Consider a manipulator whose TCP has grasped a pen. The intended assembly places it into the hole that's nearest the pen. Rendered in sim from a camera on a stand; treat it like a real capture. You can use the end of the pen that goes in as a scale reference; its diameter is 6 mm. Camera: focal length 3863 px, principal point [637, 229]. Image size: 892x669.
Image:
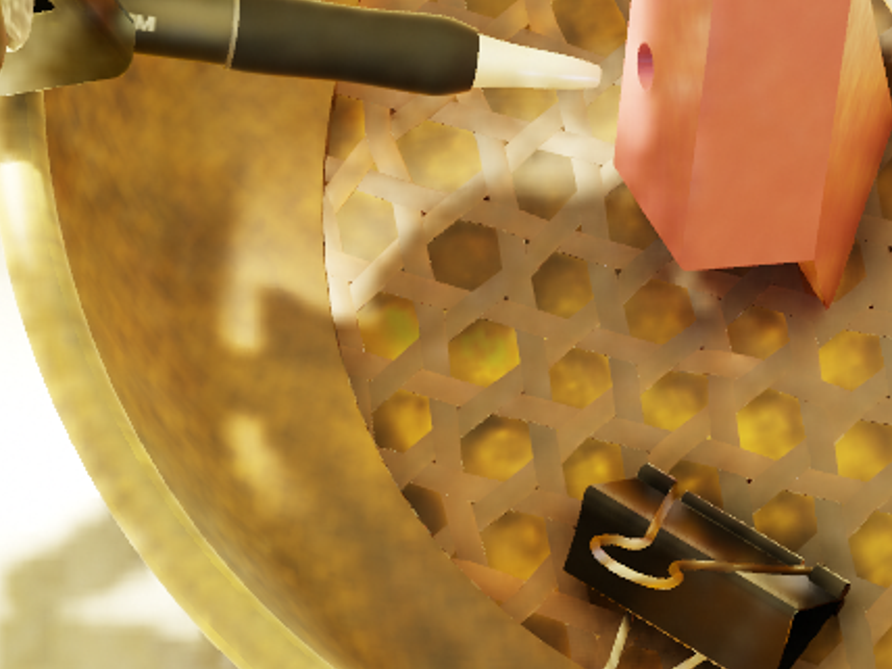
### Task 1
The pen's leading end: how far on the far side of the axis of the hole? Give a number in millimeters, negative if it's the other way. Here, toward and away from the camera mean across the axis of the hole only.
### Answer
-2

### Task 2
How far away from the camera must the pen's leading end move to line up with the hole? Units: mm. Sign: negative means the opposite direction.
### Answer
2

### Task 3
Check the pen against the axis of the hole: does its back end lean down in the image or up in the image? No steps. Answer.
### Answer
up

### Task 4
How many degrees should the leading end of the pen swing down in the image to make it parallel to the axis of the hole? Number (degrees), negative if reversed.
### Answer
-11

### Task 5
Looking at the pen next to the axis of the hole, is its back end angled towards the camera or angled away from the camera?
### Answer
away
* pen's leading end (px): [599, 76]
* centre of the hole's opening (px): [645, 66]
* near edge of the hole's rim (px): [653, 66]
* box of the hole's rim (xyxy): [637, 41, 653, 91]
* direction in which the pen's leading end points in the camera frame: [0.97, 0.12, 0.22]
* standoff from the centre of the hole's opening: 7 mm
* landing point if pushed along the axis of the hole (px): [650, 73]
